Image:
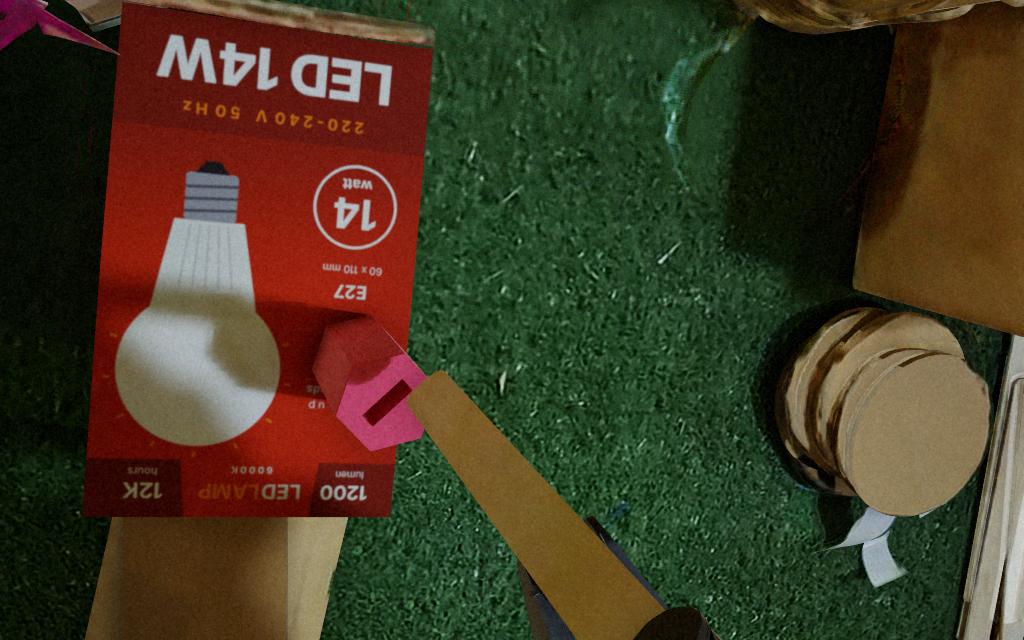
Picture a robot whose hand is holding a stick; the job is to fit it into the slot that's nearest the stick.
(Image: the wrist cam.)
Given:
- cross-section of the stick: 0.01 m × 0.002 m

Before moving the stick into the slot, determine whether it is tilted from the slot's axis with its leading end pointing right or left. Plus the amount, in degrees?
left, 1°
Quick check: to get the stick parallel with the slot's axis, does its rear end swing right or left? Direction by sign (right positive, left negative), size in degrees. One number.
-1
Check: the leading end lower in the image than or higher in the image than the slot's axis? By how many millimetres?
higher, 6 mm
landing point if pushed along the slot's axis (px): [412, 372]
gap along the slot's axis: 11 mm
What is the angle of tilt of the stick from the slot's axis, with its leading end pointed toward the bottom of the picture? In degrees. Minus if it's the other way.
-1
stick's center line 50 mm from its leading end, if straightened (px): [493, 467]
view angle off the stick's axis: 21°
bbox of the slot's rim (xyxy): [361, 378, 412, 427]
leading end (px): [424, 386]
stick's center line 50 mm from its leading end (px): [496, 473]
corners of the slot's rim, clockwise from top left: [361, 415], [402, 378], [412, 390], [372, 427]
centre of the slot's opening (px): [387, 402]
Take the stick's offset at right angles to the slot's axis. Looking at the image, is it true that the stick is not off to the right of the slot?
No
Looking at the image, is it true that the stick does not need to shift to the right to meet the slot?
Yes
